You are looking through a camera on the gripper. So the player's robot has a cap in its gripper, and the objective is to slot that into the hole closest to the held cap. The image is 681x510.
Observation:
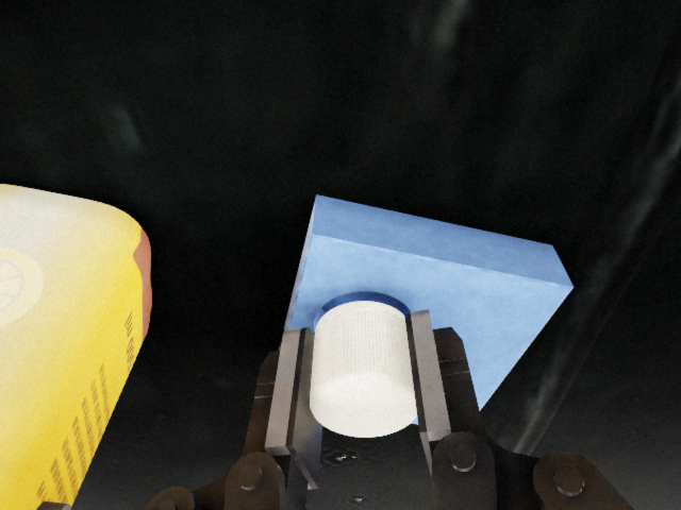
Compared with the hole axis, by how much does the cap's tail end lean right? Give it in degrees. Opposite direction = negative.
0
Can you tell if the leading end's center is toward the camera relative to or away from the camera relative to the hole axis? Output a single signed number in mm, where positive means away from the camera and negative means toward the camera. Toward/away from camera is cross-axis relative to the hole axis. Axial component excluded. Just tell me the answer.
-5.8
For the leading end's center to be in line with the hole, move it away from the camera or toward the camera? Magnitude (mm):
5.8 mm away
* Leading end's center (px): (363, 335)
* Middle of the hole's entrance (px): (364, 327)
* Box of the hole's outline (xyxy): [313, 291, 414, 359]
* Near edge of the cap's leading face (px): (363, 300)
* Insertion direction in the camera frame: [0.02, -0.64, 0.77]
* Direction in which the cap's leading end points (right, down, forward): [0.02, -0.63, 0.77]
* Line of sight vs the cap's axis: 49°
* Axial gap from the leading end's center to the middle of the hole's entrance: 8.1 mm
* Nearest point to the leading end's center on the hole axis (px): (364, 347)
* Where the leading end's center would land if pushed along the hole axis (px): (363, 315)
